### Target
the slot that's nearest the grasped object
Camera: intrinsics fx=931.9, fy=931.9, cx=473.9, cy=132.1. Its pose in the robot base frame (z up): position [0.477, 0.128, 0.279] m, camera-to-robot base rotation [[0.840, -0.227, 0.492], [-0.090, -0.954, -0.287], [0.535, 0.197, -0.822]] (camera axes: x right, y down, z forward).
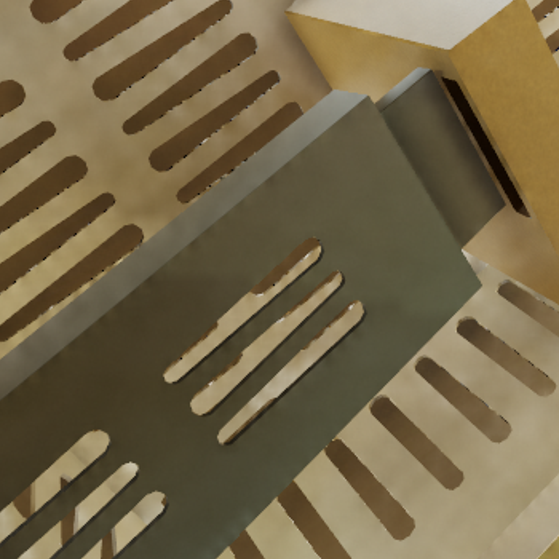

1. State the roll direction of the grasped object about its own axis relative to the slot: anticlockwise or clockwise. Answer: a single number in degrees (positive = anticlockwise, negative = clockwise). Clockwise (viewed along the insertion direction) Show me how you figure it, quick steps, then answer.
Across its leading end, its midline runs from (424, 68) to (499, 203)
Matched to the slot, that would run from (424, 68) to (498, 203)
So it's rolled about 1° anticlockwise
Answer: 1
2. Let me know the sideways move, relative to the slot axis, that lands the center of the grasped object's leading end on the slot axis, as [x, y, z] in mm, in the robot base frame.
[2.0, -4.3, 2.7]
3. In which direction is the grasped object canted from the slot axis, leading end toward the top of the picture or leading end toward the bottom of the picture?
Up
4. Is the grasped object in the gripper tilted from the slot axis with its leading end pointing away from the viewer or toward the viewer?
Away
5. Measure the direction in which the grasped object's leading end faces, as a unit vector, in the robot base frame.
[0.91, 0.40, -0.11]
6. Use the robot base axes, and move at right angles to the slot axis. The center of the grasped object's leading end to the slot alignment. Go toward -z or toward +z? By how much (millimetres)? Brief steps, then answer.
Move toward the bottom of the picture ≈ 5.4 mm, along [0.36, -0.79, 0.50]
Move away from the viewer ≈ 0.0 mm, along [0.21, -0.46, -0.86]
z: 5.4 × 0.5 + 0.0 × -0.86 = 2.7 mm
Answer: +z, 2.7 mm
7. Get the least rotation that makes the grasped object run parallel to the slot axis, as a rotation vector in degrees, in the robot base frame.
[3, -6, 1]
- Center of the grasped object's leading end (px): (463, 138)
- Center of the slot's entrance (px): (487, 150)
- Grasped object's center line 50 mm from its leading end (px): (294, 292)
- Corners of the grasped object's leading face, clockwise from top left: (416, 67), (431, 68), (506, 205), (491, 201)
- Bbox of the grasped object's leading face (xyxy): [416, 67, 506, 205]
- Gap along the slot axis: 2.7 mm
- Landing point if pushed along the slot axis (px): (472, 131)
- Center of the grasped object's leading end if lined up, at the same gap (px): (478, 157)
